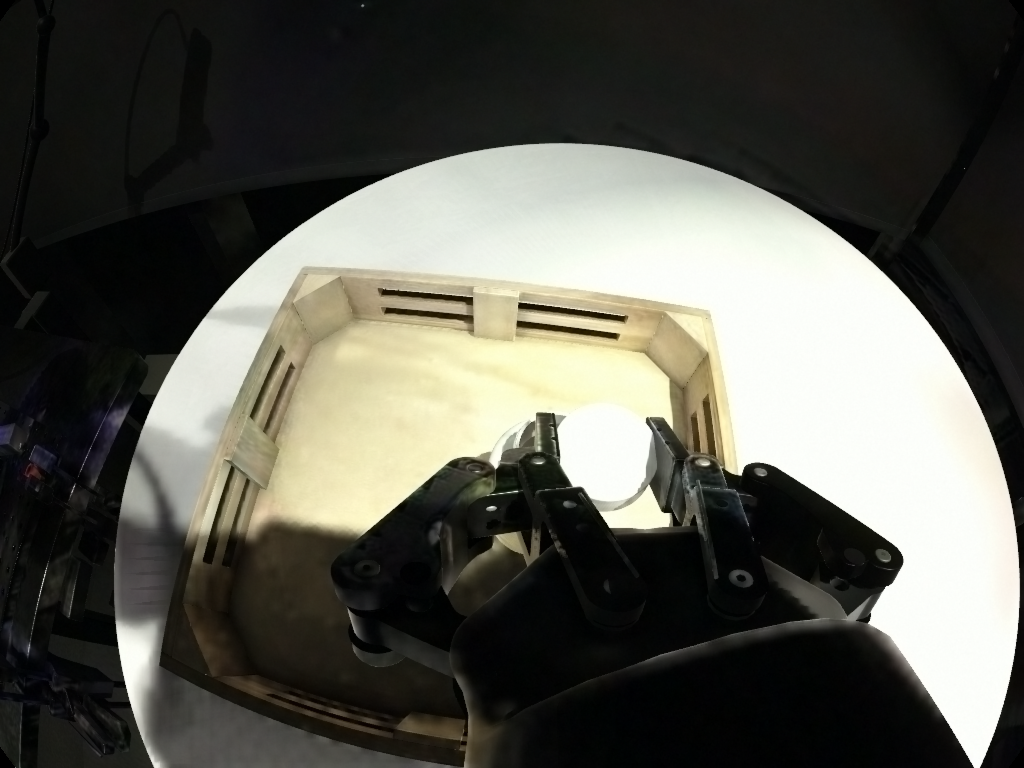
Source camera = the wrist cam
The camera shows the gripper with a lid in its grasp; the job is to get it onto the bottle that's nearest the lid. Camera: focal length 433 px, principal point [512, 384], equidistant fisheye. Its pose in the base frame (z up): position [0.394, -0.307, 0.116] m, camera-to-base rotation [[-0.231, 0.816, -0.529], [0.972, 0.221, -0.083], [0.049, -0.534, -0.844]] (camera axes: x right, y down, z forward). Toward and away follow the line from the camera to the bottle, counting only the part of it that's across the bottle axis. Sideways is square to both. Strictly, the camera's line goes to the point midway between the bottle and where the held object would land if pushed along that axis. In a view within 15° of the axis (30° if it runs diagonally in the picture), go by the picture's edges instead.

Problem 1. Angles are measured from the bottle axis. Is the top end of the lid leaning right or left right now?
Left
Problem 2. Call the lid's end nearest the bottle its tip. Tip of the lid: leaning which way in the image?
Right
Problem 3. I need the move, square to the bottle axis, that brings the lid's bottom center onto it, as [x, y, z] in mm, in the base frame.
[-4.8, -16.8, 0.0]
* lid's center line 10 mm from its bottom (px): [606, 450]
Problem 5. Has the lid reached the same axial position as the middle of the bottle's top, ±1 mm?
no
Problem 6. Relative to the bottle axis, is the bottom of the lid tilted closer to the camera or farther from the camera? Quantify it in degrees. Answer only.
1 deg closer
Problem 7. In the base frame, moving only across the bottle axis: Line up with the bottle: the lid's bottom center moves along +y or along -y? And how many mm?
17 mm -y
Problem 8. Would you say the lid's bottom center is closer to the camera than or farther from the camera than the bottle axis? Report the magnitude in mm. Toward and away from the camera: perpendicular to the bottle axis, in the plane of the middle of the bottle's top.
1 mm closer
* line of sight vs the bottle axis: 25 deg
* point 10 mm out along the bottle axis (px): [562, 438]
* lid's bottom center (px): [601, 462]
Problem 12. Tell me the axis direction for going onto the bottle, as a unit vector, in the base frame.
[0.00, 0.00, -1.00]
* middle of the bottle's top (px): [558, 448]
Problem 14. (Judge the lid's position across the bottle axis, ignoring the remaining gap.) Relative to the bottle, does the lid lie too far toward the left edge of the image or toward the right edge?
It lies too far toward the right edge.
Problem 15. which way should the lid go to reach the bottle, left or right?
left
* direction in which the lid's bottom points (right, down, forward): [0.00, 0.57, 0.82]
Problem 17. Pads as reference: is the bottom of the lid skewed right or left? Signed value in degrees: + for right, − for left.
0
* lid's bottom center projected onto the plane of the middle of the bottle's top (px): [597, 468]
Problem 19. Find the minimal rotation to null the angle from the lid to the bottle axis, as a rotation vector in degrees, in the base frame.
[-3, 1, 0]
